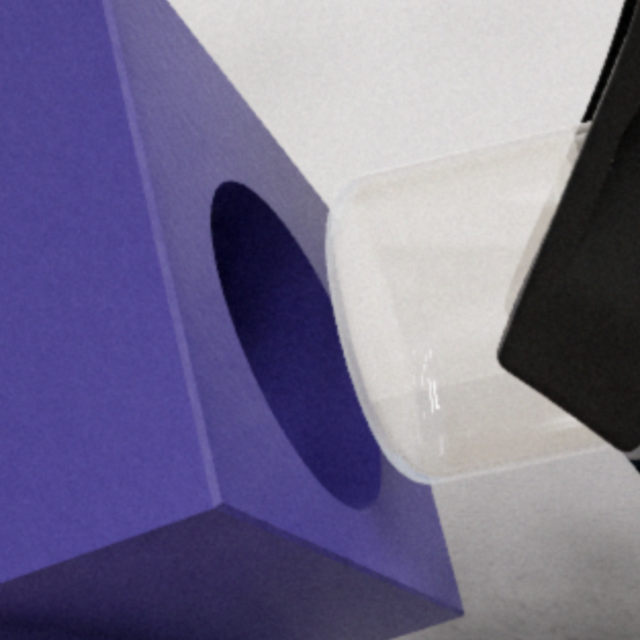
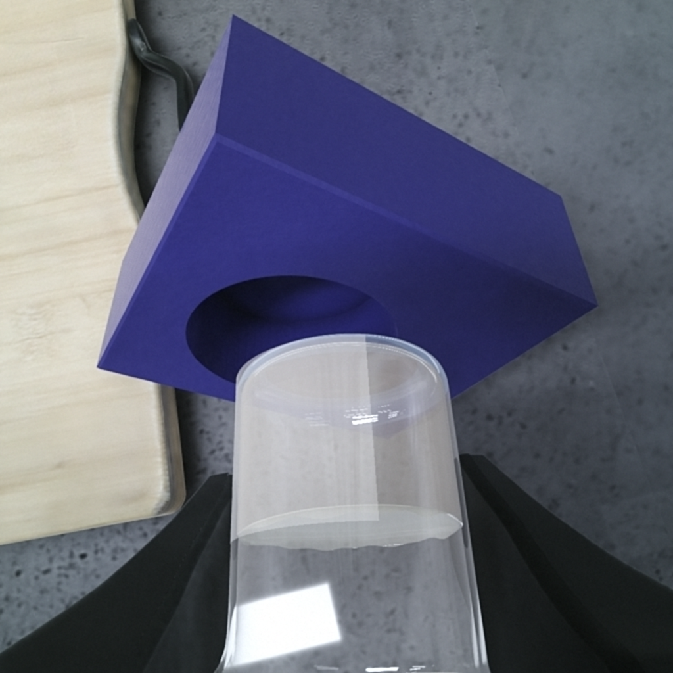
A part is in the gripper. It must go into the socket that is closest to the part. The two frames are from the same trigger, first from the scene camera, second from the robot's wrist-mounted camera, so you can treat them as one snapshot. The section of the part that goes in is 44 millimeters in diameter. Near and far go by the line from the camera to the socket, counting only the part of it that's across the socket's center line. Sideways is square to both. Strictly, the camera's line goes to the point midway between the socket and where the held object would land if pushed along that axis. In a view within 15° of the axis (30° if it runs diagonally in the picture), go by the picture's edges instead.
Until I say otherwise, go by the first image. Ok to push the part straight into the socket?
No. Tilt the part's back end 7 deg up in the image, pivoting on its leading end. Shift the part 2 mm up in the image and 10 mm towards the camera. Then slide it straight in.
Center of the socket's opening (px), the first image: [308, 352]
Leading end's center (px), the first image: [369, 344]
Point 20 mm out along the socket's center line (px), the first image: [443, 302]
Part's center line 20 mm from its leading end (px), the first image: [501, 315]
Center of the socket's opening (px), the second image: [292, 343]
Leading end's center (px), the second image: [341, 370]
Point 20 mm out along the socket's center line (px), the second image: [290, 428]
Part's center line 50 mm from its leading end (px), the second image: [355, 632]
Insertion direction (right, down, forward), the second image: [-0.02, -0.83, 0.56]
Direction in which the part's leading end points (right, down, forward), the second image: [-0.04, -0.89, 0.45]
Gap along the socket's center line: 6 mm
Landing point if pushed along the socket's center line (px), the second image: [340, 347]
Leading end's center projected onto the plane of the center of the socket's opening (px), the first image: [332, 357]
